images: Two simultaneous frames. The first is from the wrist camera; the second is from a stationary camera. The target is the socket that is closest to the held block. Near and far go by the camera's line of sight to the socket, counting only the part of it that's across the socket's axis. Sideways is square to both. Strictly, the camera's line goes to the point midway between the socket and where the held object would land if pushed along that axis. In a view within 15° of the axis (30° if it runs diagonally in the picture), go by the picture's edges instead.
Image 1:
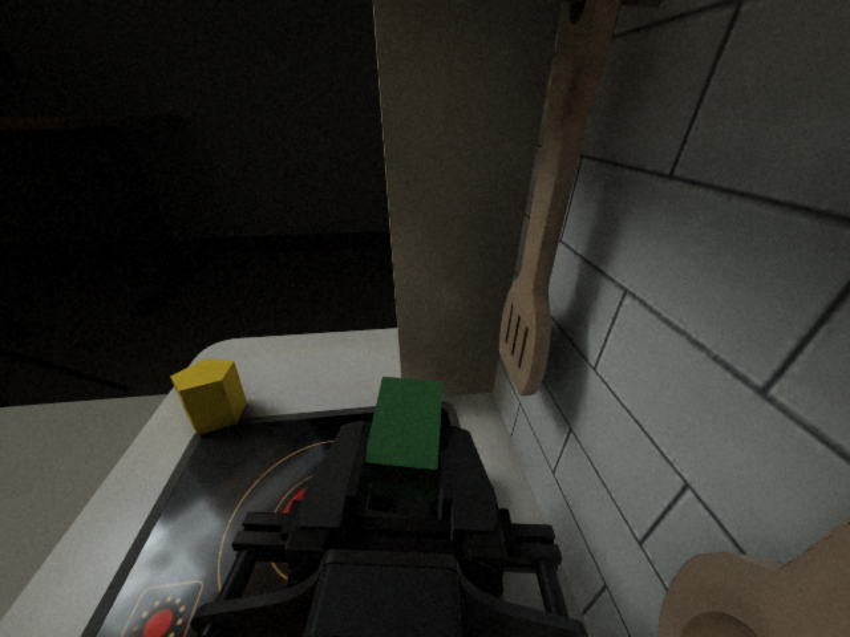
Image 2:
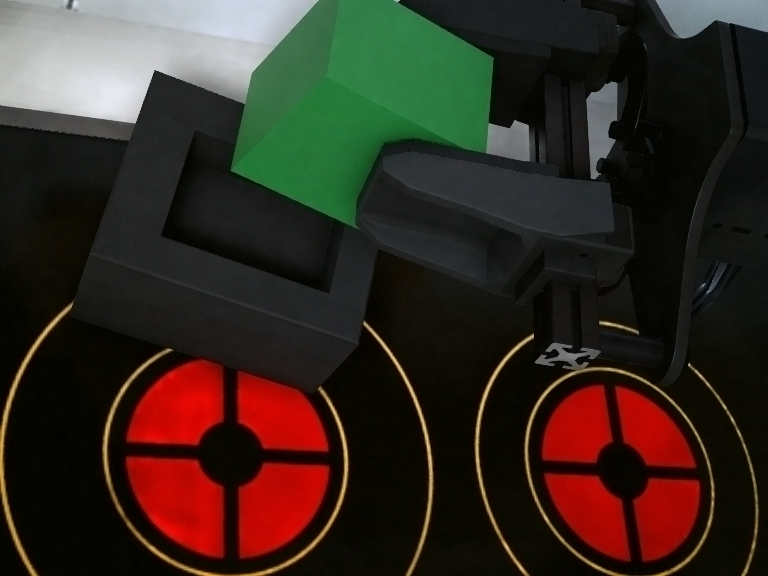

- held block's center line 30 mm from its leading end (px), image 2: (391, 88)

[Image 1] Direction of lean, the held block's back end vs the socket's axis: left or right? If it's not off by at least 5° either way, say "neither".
neither

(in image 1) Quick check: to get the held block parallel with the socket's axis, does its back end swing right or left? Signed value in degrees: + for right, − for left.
1
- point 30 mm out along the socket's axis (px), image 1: (403, 438)
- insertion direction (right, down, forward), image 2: [-0.36, 0.41, 0.84]
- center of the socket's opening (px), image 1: (405, 474)

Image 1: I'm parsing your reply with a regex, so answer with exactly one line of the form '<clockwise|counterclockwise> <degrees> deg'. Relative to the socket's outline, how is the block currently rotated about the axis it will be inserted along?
counterclockwise 3 deg

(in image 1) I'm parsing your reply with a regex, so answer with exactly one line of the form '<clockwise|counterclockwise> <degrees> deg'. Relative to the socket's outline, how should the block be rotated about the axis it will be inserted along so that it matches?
clockwise 3 deg
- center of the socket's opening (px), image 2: (261, 210)

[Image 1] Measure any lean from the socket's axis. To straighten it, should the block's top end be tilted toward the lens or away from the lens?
Away from the lens, 13 degrees.

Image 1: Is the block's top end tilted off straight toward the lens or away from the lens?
Toward the lens, 13 degrees.
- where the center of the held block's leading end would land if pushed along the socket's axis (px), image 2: (284, 206)
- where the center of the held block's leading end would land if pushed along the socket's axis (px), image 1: (410, 484)

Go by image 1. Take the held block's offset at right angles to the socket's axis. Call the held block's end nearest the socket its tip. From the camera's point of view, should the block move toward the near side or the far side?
Toward the far side.

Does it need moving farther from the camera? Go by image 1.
Yes.
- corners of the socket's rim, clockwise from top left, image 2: (195, 129), (353, 188), (329, 293), (160, 235)
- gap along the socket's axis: 23.4 mm
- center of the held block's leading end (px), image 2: (315, 156)

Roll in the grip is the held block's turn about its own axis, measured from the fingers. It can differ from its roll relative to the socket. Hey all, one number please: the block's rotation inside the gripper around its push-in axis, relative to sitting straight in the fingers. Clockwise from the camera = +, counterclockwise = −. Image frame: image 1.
4°

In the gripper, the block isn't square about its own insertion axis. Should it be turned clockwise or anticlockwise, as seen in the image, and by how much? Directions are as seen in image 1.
anticlockwise, 4°
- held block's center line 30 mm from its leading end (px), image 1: (407, 428)
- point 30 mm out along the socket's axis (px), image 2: (299, 144)
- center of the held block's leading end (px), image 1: (409, 456)
